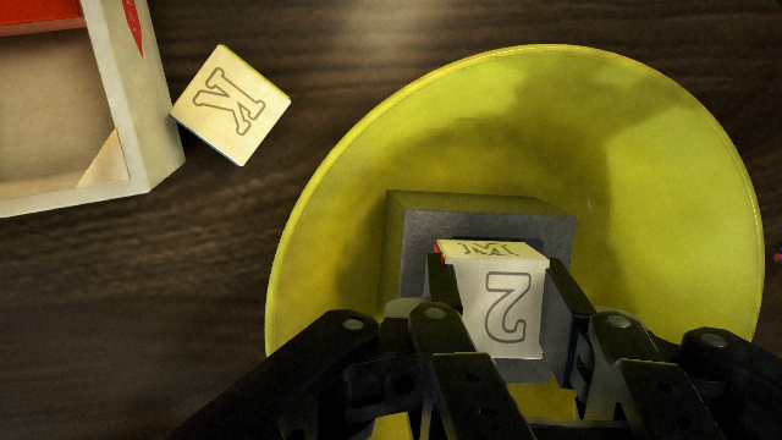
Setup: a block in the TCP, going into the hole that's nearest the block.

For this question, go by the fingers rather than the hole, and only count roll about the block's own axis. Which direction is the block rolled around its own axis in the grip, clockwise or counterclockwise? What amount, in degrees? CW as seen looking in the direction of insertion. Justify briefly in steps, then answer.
Across its leading end, its midline runs from [432, 282] to [524, 284]
Square in the fingers, that would run from [432, 281] to [524, 285]
So it's rolled about 1° counterclockwise
=> 1 deg counterclockwise
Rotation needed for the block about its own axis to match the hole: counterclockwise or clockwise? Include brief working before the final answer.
Across its leading end, its midline runs from [432, 282] to [524, 284]
Matched to the hole, that would run from [432, 280] to [523, 286]
So it's rolled about 2° counterclockwise
=> Clockwise
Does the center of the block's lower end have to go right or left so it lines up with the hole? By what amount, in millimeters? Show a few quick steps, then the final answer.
Leading end at [478, 283], hole at [491, 283]
Gap along the axis ≈ 12.9 mm
Pushed straight in, it lands at [465, 271]
Its miss has a component of 26.6 px left
Scale that way ≈ 2.59 px/mm
Offset = 26.6 / 2.59 = 10.3 mm
=> 10.3 mm right
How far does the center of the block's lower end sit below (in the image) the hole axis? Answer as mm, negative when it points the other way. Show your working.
Leading end at [478, 283], hole at [491, 283]
Gap along the axis ≈ 12.9 mm
Pushed straight in, it lands at [465, 271]
Its miss has a component of 14.4 px up in the image
Scale that way ≈ 2.58 px/mm
Offset = 14.4 / 2.58 = 5.6 mm
=> -5.6
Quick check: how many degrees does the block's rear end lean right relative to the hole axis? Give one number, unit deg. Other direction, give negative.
-11
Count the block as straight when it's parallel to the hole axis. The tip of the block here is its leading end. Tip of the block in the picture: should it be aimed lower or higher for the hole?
higher
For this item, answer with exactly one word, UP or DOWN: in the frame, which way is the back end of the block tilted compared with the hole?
UP
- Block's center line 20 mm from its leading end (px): [488, 297]
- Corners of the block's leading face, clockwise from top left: [433, 239], [526, 242], [521, 327], [430, 324]
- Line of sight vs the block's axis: 16 deg
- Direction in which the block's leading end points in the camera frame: [0.00, -0.10, 0.99]
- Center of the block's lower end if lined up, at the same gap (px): [505, 296]
